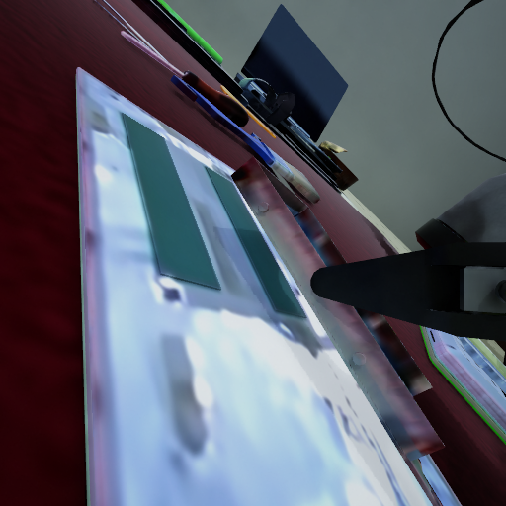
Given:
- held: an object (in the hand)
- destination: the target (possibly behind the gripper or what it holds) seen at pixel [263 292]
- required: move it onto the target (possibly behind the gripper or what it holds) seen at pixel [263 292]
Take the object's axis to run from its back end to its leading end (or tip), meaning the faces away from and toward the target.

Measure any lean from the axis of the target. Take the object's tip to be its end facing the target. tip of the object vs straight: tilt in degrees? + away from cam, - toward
-6°
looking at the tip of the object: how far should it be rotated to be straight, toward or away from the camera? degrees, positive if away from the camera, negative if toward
+6°
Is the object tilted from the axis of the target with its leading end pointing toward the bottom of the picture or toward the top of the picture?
Up
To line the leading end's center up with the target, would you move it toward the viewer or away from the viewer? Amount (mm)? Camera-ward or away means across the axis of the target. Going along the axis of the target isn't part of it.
21 mm toward
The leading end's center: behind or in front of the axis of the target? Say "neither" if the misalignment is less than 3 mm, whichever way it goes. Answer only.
Behind
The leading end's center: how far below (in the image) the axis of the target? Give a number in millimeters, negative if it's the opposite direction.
21
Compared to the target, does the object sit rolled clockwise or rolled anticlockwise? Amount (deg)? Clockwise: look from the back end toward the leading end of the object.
20 degrees anticlockwise
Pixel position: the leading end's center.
(337,308)
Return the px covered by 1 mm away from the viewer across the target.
1.2
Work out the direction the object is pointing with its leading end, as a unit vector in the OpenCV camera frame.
[-0.78, 0.56, 0.29]
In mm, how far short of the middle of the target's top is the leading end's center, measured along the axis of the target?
11 mm
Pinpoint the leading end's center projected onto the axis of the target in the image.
(285,273)
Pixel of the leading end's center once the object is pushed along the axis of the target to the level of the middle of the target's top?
(317,324)
